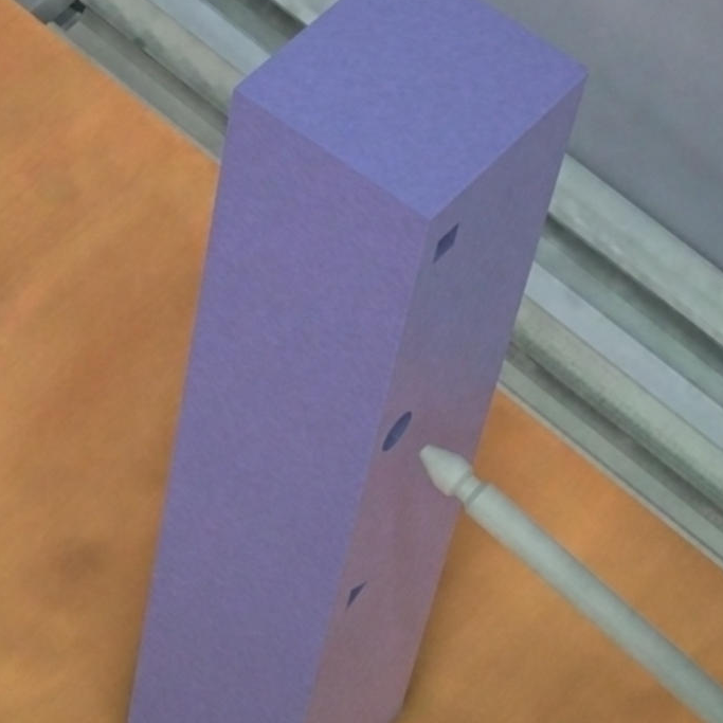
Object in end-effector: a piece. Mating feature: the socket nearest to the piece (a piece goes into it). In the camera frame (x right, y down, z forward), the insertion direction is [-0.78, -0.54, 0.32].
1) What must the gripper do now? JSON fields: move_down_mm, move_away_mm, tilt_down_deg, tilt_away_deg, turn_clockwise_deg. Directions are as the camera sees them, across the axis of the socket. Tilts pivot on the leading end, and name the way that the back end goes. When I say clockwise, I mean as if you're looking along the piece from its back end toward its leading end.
{"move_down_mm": 0.1, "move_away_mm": -0.2, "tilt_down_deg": -6, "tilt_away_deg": -9, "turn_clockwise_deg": 0}
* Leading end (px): [422, 448]
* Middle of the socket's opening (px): [397, 431]
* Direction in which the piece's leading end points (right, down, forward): [-0.74, -0.65, 0.16]
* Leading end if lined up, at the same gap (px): [422, 448]
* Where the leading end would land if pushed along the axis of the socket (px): [397, 431]
